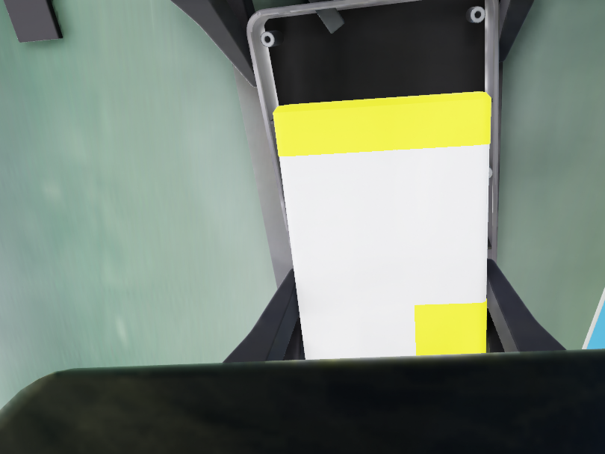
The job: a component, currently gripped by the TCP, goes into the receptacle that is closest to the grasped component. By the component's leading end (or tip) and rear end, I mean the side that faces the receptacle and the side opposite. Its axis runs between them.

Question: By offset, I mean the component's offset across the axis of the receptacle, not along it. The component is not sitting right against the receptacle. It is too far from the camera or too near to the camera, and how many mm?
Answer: Too near to the camera, by 6 mm.
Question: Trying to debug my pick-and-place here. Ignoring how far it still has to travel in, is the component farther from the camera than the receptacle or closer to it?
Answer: Closer
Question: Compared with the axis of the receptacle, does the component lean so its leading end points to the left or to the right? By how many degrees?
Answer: 0 deg
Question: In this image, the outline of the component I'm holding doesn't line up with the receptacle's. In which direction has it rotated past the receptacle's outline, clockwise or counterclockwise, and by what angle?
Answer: Clockwise, 2°.
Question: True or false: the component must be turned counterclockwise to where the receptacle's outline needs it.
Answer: True
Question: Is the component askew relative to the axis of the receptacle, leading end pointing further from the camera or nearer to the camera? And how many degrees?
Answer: further, 6 deg
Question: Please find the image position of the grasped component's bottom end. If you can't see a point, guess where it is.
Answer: [392, 270]
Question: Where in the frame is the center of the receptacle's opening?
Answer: [391, 251]
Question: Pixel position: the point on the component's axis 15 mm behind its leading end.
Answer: [390, 288]
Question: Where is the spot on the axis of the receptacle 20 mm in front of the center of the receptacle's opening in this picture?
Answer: [390, 275]
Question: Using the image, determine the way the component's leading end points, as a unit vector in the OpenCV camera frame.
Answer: [0.07, -0.37, 0.93]
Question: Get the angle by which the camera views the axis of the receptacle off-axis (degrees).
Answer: 24 deg
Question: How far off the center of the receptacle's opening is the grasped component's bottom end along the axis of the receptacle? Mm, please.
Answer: 29 mm
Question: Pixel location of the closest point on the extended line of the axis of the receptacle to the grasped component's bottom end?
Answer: [389, 287]
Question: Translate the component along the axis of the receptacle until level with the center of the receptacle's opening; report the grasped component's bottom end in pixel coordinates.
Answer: [394, 236]
